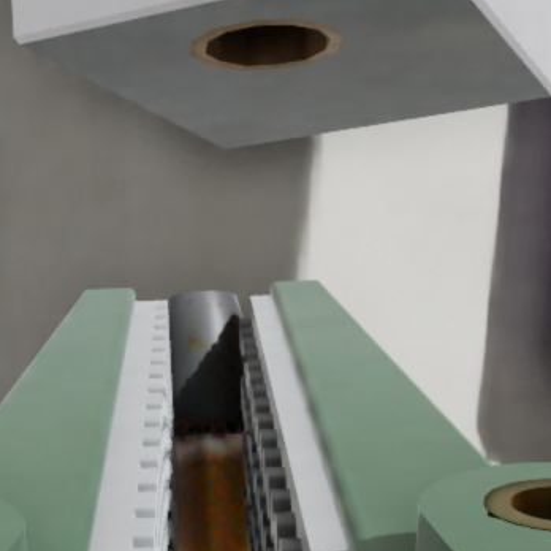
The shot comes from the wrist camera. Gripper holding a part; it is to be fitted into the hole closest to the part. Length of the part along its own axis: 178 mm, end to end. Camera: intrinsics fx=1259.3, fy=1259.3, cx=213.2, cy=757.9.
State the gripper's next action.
Move the part 6.5 mm right and 2.3 mm toward the camera. Then slide it straight in.
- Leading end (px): (202, 296)
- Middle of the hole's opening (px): (267, 46)
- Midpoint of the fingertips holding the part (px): (207, 421)
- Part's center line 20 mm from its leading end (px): (210, 509)
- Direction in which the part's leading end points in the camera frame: [-0.04, -0.98, -0.19]
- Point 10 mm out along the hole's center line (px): (269, 165)
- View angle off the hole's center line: 73°
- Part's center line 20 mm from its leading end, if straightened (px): (207, 509)
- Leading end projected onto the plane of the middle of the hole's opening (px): (196, 57)
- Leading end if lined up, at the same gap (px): (270, 290)
